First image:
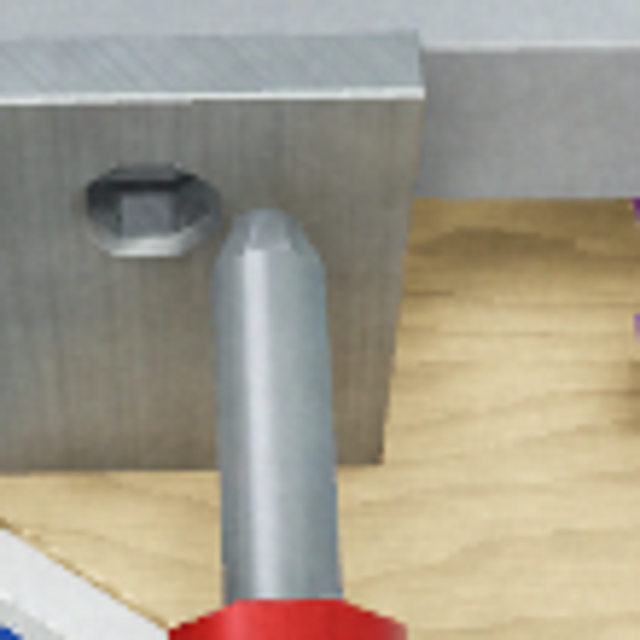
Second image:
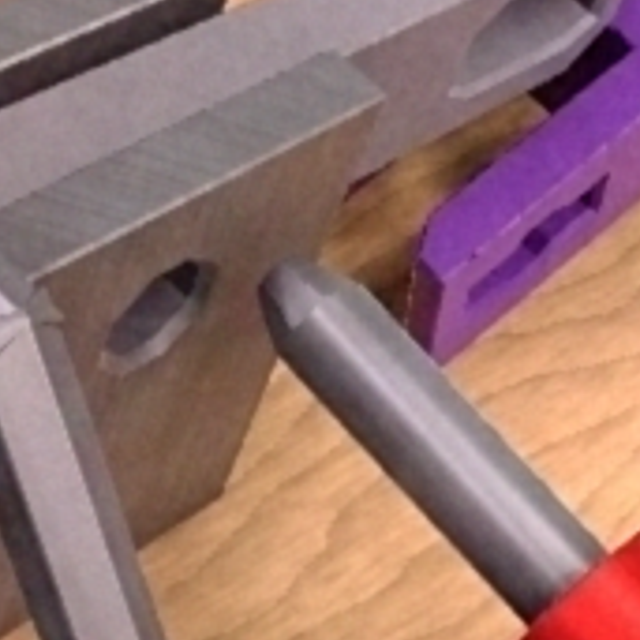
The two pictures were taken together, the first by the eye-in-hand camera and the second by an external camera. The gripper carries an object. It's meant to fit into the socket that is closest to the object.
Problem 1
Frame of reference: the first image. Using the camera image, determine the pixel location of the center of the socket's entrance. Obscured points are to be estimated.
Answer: [147, 210]
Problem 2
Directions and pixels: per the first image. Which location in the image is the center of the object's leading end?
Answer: [264, 219]
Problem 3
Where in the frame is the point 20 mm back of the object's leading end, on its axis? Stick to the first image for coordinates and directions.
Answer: [276, 466]
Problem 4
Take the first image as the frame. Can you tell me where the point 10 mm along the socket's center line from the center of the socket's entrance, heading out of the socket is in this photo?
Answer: [149, 321]
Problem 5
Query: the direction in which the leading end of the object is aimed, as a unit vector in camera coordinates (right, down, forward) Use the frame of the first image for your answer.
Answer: [-0.03, -0.85, 0.52]
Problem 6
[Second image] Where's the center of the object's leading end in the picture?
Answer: [276, 273]
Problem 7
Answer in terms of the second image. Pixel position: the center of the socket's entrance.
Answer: [159, 314]
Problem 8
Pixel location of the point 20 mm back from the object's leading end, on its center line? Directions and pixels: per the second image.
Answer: [454, 466]
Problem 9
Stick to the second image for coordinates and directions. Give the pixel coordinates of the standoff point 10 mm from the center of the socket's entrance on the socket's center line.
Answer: [252, 404]
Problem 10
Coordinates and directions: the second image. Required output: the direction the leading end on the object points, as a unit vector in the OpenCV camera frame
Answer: [-0.68, -0.73, 0.11]
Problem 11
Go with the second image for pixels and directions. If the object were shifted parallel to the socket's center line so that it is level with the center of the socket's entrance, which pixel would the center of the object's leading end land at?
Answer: [248, 247]
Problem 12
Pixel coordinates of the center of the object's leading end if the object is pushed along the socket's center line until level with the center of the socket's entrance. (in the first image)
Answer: [263, 186]
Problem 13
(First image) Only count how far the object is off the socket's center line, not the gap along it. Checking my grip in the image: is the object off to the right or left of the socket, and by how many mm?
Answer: Right, 8.6 mm
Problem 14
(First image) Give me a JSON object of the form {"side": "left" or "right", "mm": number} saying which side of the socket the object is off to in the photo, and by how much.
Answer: {"side": "right", "mm": 8.6}
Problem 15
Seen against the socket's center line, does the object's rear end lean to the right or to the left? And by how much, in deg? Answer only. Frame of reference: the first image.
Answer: 0.1° right
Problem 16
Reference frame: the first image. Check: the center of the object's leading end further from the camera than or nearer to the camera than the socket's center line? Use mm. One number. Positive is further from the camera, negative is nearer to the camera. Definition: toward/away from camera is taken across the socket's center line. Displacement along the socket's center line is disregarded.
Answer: -2.4
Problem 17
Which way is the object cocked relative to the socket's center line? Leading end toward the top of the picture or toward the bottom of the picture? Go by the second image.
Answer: up
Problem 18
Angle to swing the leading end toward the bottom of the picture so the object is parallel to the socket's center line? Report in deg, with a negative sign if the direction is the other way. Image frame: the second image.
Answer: 3.4
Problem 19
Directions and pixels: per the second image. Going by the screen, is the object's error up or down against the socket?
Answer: The error is up on the screen.
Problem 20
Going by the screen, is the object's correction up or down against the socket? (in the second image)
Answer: The correction is down on the screen.
